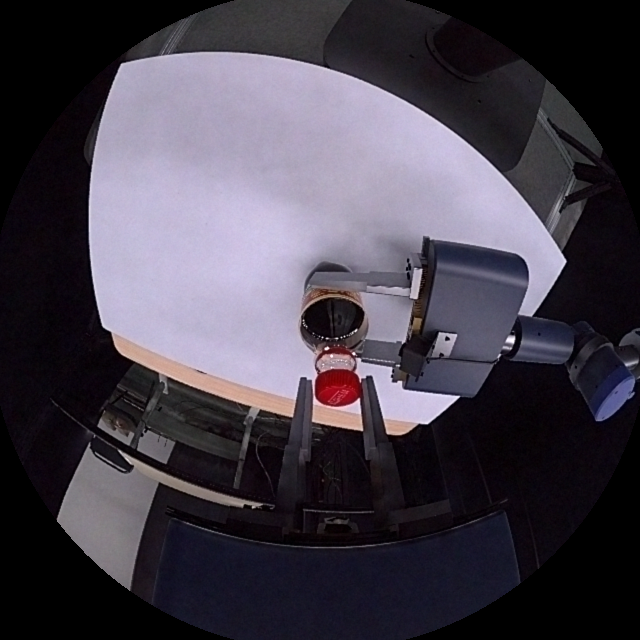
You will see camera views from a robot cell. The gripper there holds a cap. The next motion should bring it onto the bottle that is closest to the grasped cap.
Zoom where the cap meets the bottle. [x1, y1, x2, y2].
[290, 330, 390, 430]
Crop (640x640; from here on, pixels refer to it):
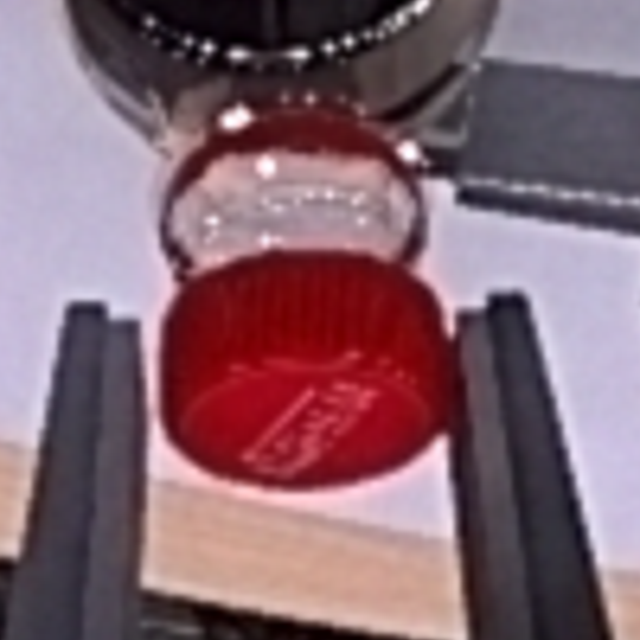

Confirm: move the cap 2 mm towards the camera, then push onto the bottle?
No. That move goes the wrong way. Tilt the cap's back end 6° towards the camera, pivoting on its leading end. Shift the cap 2 mm away from the camera. Then push it straight on.

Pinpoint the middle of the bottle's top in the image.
(298, 315)

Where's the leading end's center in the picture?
(302, 328)

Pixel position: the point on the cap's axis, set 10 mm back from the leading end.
(305, 410)

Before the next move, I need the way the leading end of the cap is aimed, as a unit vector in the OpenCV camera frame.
[0.02, -0.65, 0.76]

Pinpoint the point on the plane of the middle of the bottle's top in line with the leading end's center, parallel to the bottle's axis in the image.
(301, 303)

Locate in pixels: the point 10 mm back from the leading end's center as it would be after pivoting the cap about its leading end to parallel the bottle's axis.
(307, 404)

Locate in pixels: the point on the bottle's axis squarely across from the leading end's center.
(300, 340)
